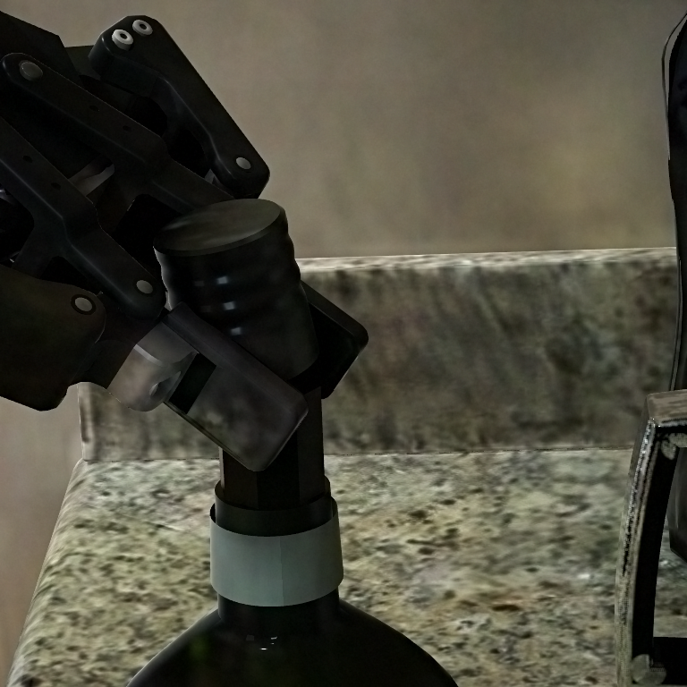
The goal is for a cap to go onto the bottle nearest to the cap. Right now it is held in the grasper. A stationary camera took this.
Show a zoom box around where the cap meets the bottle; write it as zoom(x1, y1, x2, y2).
zoom(90, 190, 420, 520)
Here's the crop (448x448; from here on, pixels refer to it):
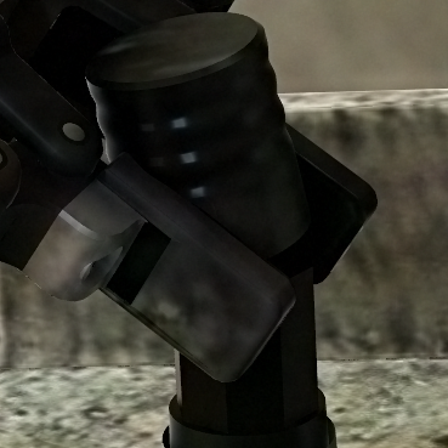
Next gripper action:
Tilt the cap's upper end 11° right and 3° farther from the camera, pivoting on its lower end. Move the cap 3 mm right and 2 mm farther from the camera. Then push it straight on.
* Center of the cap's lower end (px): (223, 236)
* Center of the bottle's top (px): (240, 262)
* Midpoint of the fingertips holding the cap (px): (308, 289)
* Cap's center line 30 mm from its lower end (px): (181, 76)
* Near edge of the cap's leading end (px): (225, 273)
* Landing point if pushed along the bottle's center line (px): (224, 267)
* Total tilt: 11°
